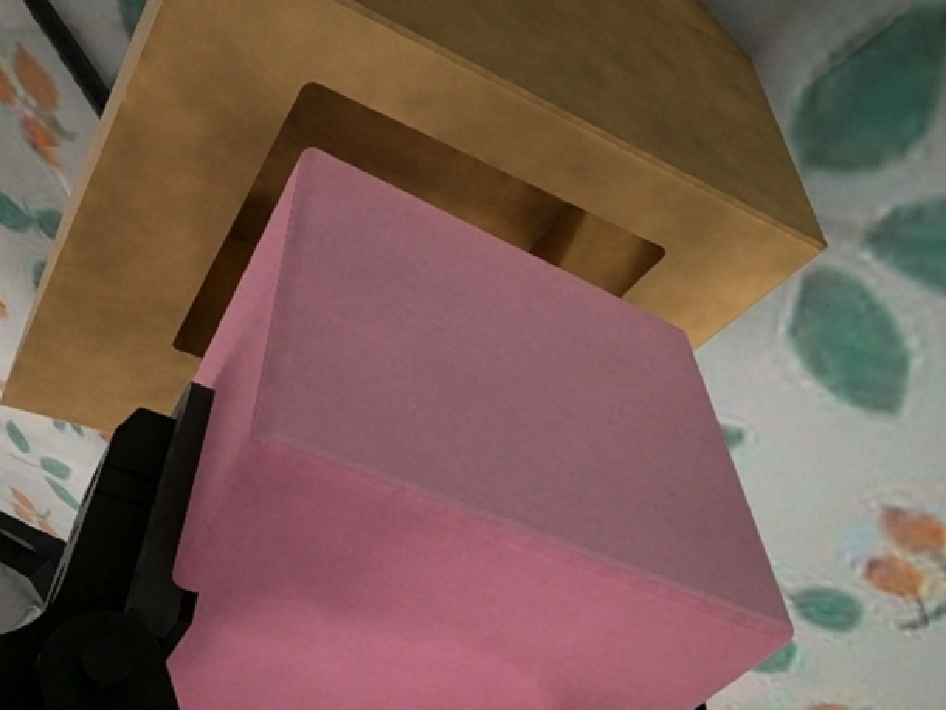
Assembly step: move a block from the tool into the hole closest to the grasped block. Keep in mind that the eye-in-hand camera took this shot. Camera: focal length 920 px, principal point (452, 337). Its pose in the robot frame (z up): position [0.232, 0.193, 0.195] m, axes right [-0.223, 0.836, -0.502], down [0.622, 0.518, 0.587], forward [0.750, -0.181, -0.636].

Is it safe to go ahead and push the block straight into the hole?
No. Swing the block's rear end 10° away from the viewer, pivoting on its leading end. Move the block 1.0 mm to the left. Then push it straight in.

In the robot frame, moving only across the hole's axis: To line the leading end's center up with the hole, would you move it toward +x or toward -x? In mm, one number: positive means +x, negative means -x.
0.5

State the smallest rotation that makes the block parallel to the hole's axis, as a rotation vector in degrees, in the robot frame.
[-3, 8, -5]

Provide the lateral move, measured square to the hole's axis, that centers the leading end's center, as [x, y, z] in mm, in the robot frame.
[0.5, -0.8, 0.5]

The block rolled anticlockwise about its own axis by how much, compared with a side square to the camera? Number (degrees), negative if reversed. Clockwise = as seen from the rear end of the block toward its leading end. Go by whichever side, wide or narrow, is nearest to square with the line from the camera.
-29
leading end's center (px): (412, 384)
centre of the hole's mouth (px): (406, 300)
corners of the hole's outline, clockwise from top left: (309, 79), (678, 252), (467, 440), (156, 344)
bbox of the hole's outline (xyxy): [156, 79, 678, 440]
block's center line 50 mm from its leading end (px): (409, 637)
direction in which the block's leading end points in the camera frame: [-0.03, -0.65, 0.76]
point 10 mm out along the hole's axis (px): (406, 340)
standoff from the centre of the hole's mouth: 20.2 mm
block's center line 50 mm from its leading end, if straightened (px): (414, 666)
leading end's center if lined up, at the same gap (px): (406, 385)
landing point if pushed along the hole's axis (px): (411, 298)
